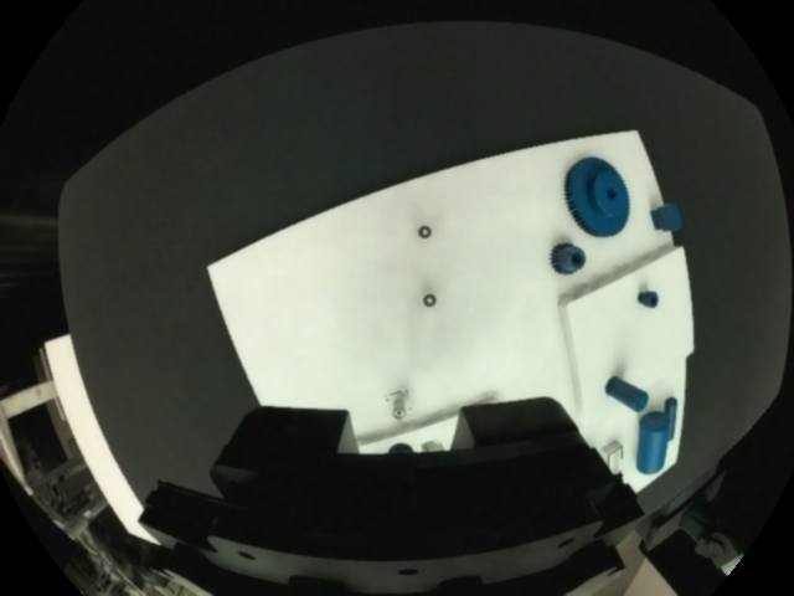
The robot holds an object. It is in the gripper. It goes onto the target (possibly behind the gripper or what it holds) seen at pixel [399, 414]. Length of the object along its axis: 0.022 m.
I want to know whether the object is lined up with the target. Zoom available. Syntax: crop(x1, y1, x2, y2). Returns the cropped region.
crop(340, 380, 470, 510)
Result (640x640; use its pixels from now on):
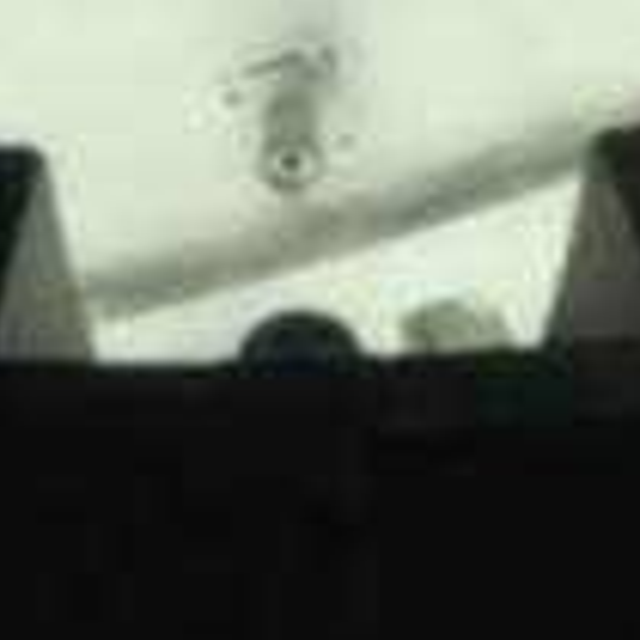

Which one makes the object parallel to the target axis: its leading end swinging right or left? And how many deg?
Hard to tell from this view: somewhere between 8° left and 22° right. A closer look or another angle would help.

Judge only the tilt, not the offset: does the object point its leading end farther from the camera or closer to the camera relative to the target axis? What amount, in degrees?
Can't tell exactly from this view: probably between 8° closer and 22° farther. I'd look again from closer, or from another side.

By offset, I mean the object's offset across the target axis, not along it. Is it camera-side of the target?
No.

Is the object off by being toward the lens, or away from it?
Away from the lens, 6.6 mm.
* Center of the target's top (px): (291, 167)
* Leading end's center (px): (299, 356)
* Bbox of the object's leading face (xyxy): [236, 307, 363, 403]
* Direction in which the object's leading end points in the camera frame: [-0.01, -0.14, 0.99]
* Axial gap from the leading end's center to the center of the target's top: 35.0 mm
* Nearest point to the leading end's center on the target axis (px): (295, 309)
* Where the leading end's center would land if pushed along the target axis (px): (295, 209)
